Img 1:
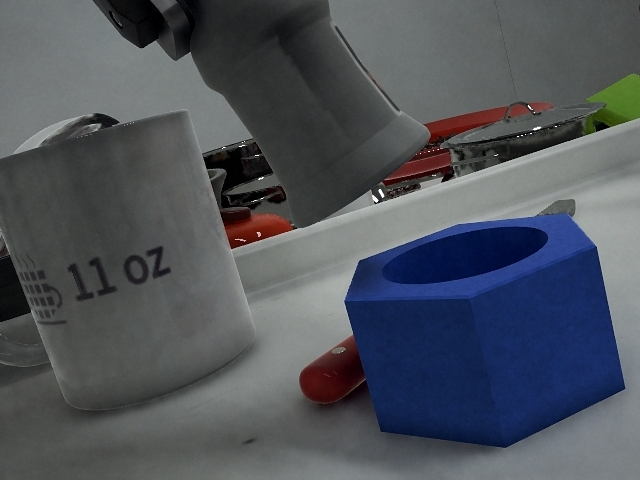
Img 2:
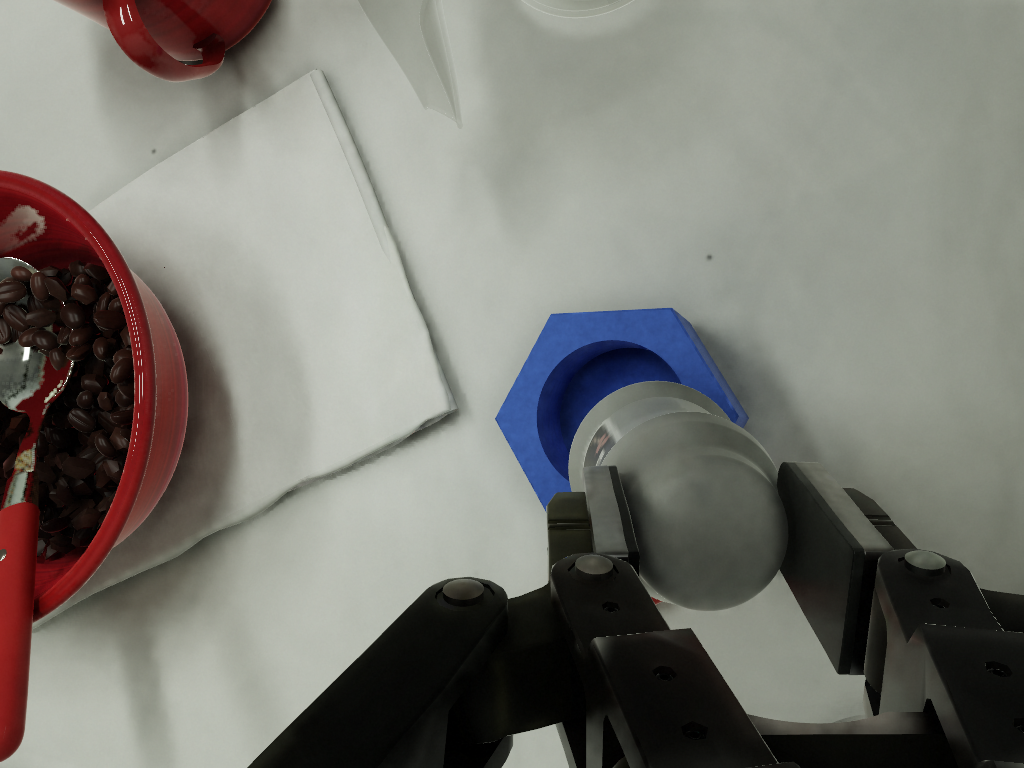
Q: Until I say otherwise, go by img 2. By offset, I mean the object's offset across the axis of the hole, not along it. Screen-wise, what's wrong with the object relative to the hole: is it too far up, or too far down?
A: It's too far down on the screen.
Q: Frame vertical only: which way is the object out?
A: Toward the bottom
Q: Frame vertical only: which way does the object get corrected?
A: Toward the top
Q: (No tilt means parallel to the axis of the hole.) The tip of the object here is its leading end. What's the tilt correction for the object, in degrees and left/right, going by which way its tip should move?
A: 18° right
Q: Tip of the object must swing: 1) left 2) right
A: 2
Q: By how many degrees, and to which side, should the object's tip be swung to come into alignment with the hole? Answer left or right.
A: 18 degrees, right
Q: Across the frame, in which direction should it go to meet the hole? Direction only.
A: left
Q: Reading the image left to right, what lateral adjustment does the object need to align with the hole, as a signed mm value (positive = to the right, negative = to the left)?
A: -17.1 mm
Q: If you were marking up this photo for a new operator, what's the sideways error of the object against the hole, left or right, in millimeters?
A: Right, 17.1 mm
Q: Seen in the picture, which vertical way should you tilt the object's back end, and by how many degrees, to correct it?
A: Up, 8°
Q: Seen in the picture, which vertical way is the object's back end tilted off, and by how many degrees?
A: Down, 8°
